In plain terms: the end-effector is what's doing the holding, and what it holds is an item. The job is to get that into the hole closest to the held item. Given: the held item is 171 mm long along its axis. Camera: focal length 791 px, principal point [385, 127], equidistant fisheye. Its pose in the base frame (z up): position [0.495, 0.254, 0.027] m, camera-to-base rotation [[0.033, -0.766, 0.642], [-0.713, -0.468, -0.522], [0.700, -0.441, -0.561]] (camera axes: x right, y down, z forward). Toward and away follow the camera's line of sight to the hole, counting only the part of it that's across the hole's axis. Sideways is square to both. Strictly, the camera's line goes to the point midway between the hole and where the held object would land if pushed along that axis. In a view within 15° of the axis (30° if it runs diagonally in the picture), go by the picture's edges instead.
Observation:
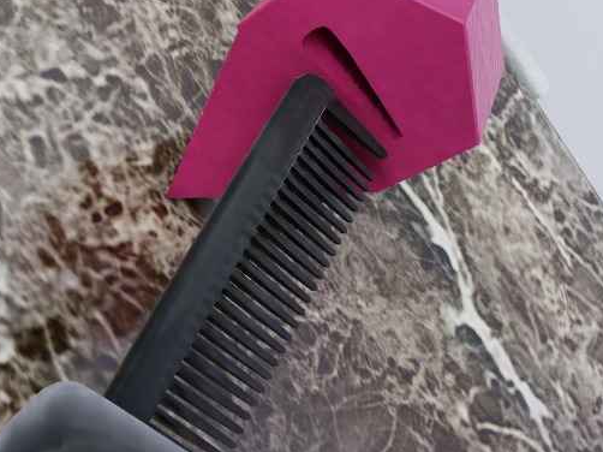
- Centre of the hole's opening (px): [356, 86]
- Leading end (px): [347, 112]
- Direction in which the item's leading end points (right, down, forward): [0.35, -0.71, 0.62]
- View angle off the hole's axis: 37°
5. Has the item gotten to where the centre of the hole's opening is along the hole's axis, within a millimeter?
No
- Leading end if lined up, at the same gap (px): [345, 104]
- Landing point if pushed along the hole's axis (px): [358, 94]
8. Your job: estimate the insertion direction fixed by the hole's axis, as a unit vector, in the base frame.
[0.94, -0.35, 0.00]
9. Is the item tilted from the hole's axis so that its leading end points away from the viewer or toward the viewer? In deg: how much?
Toward, 13°
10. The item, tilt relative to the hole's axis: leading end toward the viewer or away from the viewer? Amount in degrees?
Toward, 13°
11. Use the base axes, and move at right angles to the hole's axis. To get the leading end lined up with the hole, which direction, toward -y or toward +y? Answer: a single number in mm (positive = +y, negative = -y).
+2
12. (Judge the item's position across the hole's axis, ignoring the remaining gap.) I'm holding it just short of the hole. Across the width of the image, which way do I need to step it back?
To the left.
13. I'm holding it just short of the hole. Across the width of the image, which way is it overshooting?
To the right.
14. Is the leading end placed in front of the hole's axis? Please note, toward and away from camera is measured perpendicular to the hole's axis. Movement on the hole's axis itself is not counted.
No
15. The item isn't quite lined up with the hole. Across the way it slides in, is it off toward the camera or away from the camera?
away
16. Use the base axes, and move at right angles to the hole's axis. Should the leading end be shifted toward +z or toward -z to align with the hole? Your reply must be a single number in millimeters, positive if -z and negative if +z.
-1
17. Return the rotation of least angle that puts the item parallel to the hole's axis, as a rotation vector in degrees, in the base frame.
[4, 11, -6]
